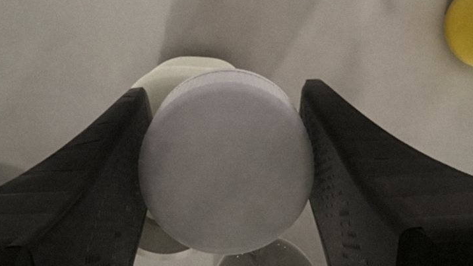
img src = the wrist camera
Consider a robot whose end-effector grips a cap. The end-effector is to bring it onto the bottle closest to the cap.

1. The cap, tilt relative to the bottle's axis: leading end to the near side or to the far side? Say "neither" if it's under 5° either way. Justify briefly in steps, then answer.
If it were straight, the cap would be seen about 15° from end-on
It's seen about 18° from end-on
Its rear end leans 18 - 15 = 3° to the far side, so its leading end points to the near side
So: neither

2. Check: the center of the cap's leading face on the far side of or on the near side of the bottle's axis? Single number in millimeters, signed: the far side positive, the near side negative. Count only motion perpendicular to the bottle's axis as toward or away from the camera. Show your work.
Leading end at (227, 145), bottle at (166, 196)
Gap along the axis ≈ 4.1 mm
Pushed straight on, it lands at (227, 140)
Its miss has a component of 65.1 px to the near side
Scale that way ≈ 3.86 px/mm
Offset = 65.1 / 3.86 = 16.9 mm
So: -16.9

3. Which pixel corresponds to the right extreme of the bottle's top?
(230, 207)

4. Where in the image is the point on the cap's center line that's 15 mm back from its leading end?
(226, 167)

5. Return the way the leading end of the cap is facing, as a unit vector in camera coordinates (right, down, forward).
[-0.03, -0.07, 1.00]

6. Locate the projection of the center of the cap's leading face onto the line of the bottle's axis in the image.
(164, 202)

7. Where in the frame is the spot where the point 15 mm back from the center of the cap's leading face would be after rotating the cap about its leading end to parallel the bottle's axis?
(228, 163)

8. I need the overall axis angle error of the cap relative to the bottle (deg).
4°
